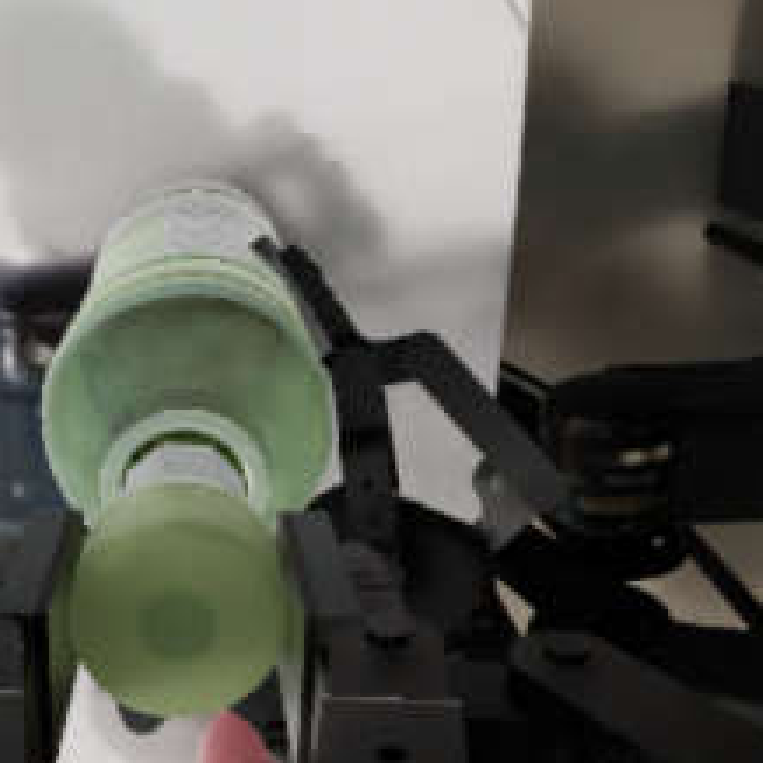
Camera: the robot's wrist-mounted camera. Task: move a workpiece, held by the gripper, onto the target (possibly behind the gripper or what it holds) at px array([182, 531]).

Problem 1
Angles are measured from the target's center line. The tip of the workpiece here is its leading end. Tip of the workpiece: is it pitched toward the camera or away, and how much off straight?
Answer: Away, 7.7°
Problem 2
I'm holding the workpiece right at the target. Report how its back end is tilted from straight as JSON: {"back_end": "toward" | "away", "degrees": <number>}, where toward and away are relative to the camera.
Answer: {"back_end": "toward", "degrees": 7.7}
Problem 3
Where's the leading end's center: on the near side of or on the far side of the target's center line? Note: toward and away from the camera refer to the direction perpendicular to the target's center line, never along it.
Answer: Near side
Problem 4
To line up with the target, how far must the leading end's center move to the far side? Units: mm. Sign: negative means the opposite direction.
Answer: 11
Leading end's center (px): (180, 575)
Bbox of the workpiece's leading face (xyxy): [79, 480, 280, 665]
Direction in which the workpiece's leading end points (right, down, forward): [0.03, -0.07, 1.00]
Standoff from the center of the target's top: 37 mm
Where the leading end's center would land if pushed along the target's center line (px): (184, 473)
